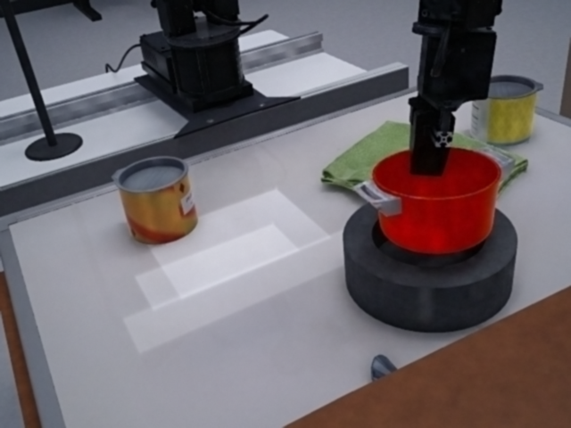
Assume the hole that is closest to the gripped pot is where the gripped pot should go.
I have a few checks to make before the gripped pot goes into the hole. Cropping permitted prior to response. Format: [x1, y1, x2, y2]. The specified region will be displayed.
[330, 110, 540, 320]
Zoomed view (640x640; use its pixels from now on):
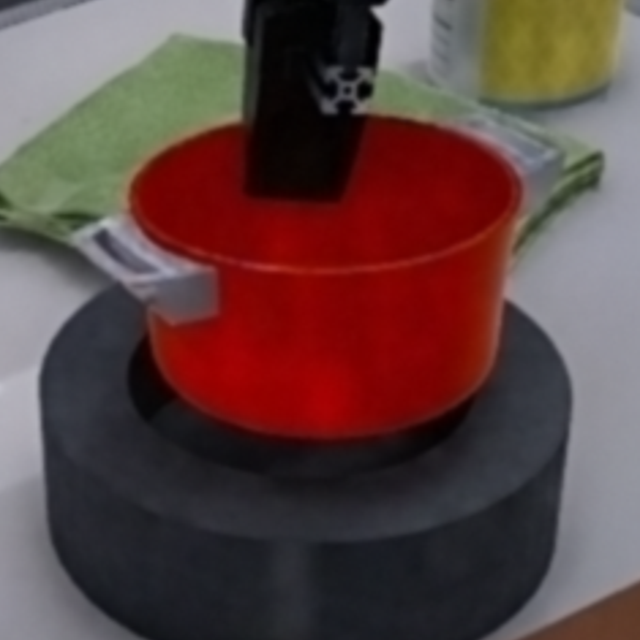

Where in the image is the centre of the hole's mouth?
(297, 374)

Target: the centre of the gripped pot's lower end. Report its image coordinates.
(320, 359)

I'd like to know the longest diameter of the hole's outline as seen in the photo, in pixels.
348 px

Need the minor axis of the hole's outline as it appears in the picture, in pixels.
193 px

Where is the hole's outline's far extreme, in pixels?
(301, 283)

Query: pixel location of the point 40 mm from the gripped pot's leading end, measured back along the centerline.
(321, 211)

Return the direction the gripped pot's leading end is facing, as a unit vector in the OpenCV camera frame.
[0.11, 0.87, 0.48]

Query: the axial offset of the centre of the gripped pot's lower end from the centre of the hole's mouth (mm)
10.9 mm

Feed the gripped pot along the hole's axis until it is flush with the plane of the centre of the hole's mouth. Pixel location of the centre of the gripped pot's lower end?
(319, 395)

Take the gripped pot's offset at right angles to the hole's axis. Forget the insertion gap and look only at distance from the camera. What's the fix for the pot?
Move it away from the camera.

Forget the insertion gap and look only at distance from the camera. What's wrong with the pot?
Too close to the camera.

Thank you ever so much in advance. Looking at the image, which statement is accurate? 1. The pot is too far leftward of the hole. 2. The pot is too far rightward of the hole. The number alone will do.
2

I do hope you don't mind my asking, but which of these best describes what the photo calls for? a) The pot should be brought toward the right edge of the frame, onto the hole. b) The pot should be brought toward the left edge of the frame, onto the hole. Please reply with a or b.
b
